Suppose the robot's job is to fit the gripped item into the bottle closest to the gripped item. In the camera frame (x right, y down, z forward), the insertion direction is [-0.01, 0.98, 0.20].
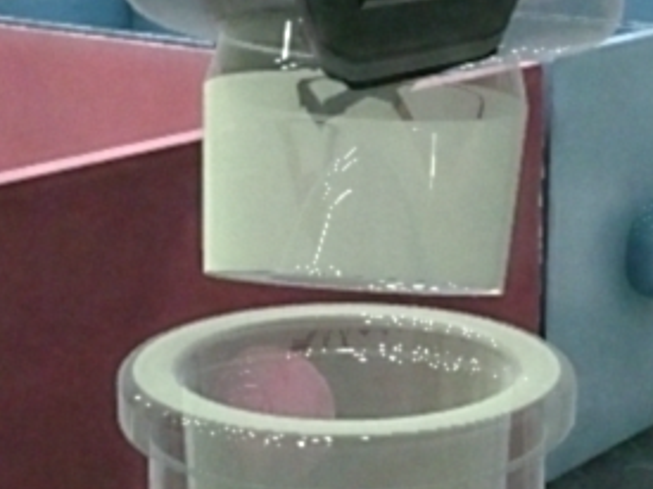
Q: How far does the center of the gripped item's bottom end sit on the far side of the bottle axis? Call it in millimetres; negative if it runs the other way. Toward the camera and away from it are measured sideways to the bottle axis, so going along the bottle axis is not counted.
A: 2.0

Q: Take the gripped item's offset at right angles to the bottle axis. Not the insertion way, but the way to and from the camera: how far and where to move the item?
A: 2.0 mm closer to the camera

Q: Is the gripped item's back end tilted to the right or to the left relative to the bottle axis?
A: right

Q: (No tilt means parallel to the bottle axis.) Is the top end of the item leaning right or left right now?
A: Right

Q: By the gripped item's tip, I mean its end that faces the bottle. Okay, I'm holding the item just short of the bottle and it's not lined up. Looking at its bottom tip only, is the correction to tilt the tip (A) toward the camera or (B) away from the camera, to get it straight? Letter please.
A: B
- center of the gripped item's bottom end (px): (353, 283)
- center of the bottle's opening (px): (348, 363)
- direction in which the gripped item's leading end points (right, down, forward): [-0.06, 0.99, -0.11]
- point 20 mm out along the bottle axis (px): (348, 98)
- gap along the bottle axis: 5.6 mm
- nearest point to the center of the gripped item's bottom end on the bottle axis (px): (348, 290)
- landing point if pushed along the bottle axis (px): (353, 355)
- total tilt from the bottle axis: 18 degrees
